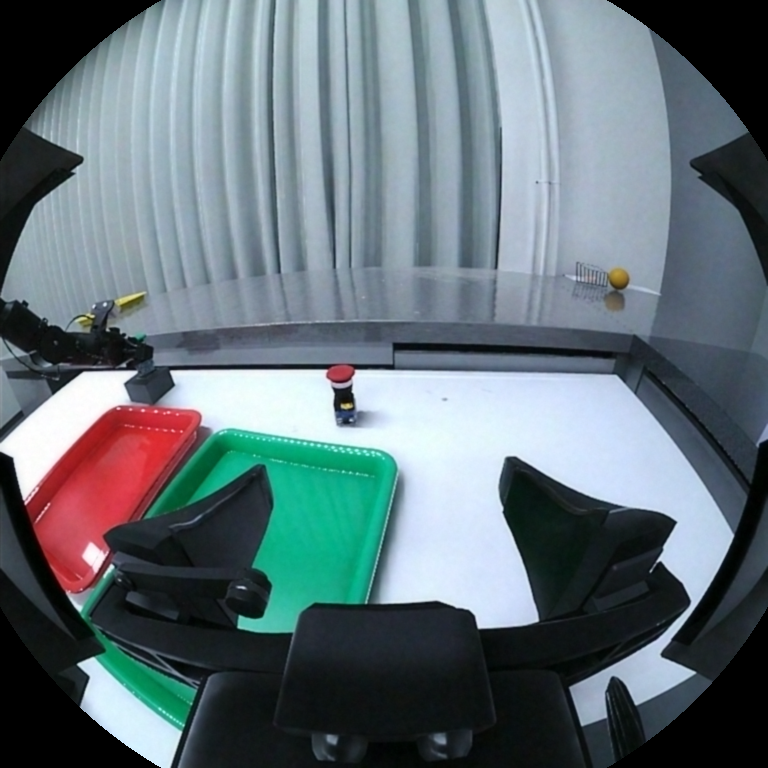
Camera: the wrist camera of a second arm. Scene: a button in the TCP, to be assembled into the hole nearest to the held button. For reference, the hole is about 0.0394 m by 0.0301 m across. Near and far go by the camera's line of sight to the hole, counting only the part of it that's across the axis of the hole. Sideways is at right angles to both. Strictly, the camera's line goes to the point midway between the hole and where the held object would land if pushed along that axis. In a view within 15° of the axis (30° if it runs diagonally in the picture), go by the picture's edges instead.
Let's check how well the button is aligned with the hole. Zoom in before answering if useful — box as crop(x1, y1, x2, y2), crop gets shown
crop(90, 300, 190, 400)
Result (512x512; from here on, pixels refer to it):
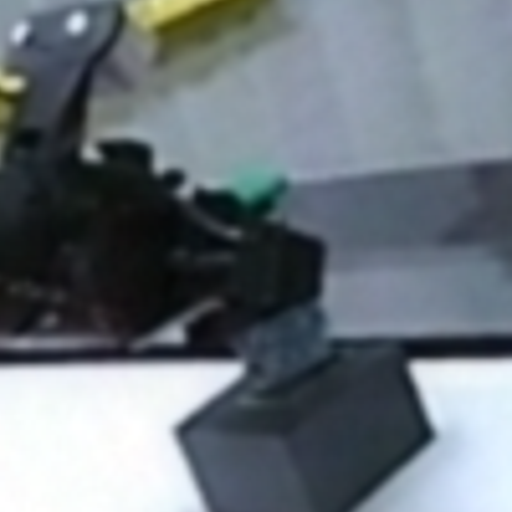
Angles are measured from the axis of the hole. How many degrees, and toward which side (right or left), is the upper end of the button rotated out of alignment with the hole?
6° to the right
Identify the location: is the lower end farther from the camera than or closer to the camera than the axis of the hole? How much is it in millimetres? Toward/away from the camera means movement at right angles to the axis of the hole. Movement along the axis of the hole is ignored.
Unclear from this view: somewhere between 14.0 mm closer and 14.0 mm farther. I'd look again from closer, or from another side.
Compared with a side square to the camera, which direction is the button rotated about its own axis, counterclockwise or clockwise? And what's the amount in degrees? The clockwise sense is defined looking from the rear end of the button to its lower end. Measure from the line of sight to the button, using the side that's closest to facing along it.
Counterclockwise, 21°
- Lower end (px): [286, 363]
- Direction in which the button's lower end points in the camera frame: [-0.03, 0.89, 0.45]
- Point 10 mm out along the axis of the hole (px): [288, 353]
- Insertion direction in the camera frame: [0.05, 0.86, 0.51]
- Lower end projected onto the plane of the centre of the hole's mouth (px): [290, 372]
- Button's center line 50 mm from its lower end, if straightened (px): [245, 249]
